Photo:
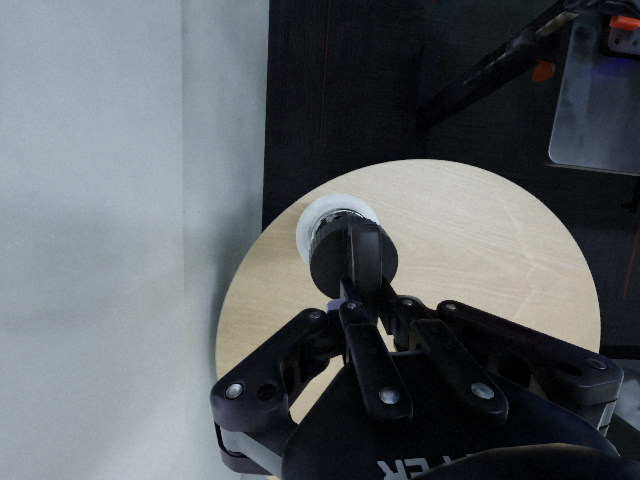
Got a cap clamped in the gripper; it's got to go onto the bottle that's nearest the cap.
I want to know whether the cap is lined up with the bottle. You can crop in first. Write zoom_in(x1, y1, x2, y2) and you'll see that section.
zoom_in(270, 170, 430, 330)
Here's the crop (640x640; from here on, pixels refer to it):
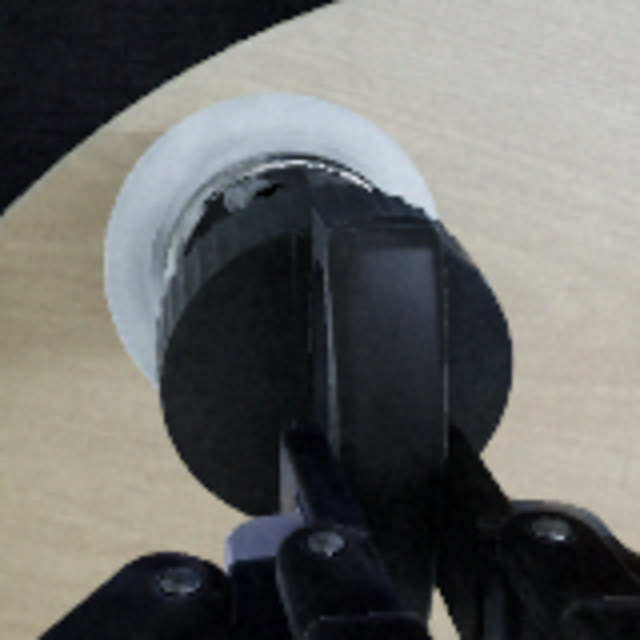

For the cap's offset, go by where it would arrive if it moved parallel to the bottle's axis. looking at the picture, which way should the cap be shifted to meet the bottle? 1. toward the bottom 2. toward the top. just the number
2

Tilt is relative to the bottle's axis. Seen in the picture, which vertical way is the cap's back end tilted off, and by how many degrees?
Down, 17°

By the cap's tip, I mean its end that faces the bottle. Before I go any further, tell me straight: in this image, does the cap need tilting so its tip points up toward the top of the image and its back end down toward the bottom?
No
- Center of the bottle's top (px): (294, 286)
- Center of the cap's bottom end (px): (320, 337)
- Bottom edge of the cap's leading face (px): (309, 475)
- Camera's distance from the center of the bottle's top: 23.4 cm

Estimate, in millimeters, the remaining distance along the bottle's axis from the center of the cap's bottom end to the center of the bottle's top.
Can't tell exactly from nearly end-on: about 16 to 41 mm. A side view would settle it.
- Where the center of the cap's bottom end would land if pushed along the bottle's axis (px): (305, 321)
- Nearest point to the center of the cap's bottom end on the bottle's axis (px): (308, 299)
